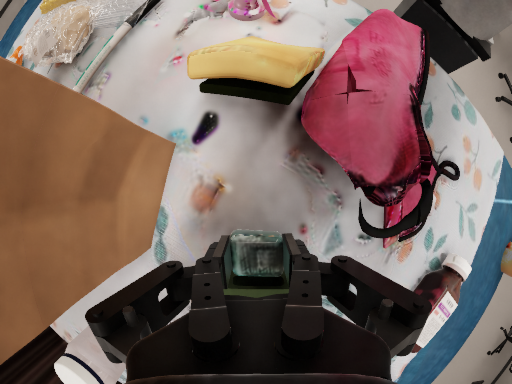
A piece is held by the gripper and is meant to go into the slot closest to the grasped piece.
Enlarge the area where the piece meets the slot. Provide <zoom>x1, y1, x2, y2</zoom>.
<zoom>190, 190, 300, 300</zoom>
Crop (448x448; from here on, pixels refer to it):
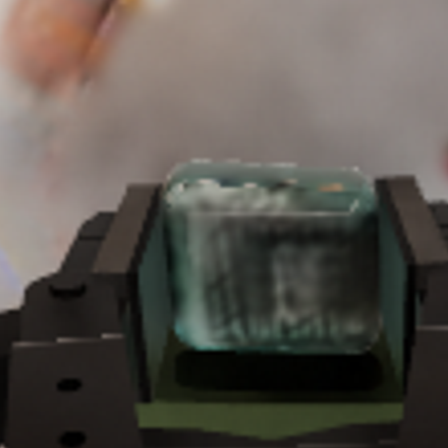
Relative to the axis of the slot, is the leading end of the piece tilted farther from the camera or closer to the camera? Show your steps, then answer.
If it were straight, the piece would be seen about 66° from end-on
It's seen about 60° from end-on
Its back end leans 66 - 60 = 6° closer to the camera, so its leading end points farther from the camera
Answer: farther
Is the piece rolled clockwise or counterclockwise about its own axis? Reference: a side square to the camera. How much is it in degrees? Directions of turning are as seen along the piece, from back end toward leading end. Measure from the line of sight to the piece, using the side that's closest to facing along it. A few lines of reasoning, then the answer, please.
Across its leading end, its midline runs from (183, 334) to (369, 340)
Square to the camera, that would run from (183, 334) to (369, 340)
So it's rolled about 0°
Answer: 0°
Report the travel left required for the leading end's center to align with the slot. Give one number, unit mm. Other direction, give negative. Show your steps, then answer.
Leading end at (276, 338), slot at (277, 369)
Gap along the axis ≈ 6.1 mm
Pushed straight in, it lands at (275, 368)
Its miss has a component of 2.1 px left
Scale that way ≈ 5.6 px/mm
Offset = 2.1 / 5.6 = 0.4 mm
Answer: -0.4
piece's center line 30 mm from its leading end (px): (281, 181)
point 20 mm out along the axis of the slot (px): (280, 266)
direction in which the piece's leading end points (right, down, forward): [-0.02, 0.99, 0.15]
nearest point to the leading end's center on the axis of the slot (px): (278, 338)
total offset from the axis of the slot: 0.4 mm
